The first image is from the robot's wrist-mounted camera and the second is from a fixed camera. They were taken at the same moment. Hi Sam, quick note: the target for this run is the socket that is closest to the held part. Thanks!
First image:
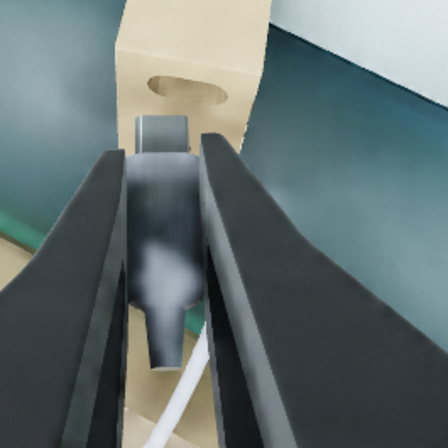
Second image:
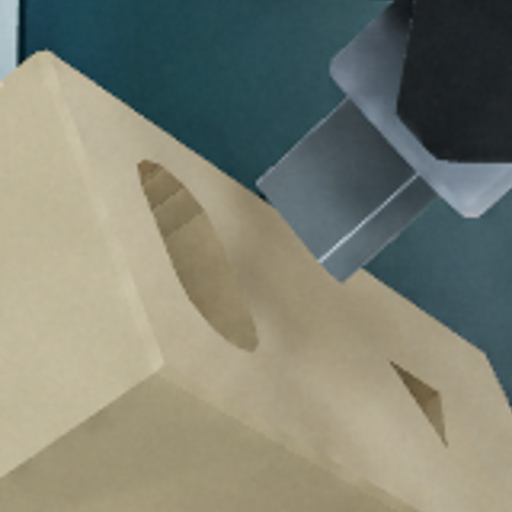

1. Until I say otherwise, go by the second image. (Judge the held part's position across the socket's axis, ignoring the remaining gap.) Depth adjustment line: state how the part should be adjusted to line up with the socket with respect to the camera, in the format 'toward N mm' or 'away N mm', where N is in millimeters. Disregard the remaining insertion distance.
away 2.3 mm
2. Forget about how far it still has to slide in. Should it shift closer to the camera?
No
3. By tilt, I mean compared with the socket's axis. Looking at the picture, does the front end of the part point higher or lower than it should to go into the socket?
lower
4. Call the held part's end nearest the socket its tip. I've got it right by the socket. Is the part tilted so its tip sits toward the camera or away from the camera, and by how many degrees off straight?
Tip toward the camera, 9°
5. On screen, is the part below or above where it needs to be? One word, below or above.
below
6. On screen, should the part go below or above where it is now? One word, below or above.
above
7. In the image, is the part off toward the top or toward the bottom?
Bottom
